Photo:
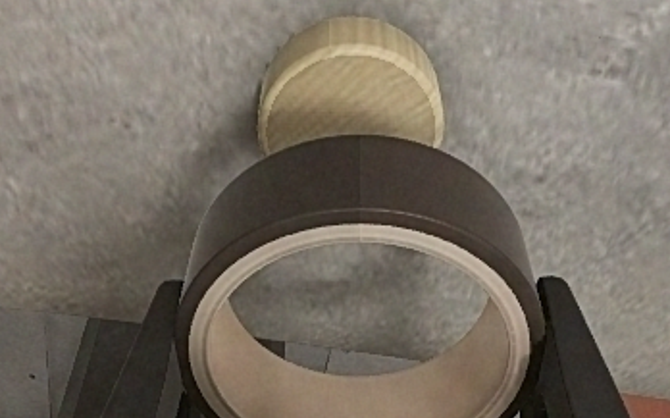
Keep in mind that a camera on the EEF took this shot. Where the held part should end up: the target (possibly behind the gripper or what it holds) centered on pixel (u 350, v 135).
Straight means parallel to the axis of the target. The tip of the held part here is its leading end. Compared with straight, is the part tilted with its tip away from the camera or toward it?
It's tilted with its tip away from the camera.

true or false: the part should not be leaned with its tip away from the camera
true

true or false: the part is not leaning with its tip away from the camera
false

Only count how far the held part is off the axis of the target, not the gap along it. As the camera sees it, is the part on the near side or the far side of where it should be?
the far side
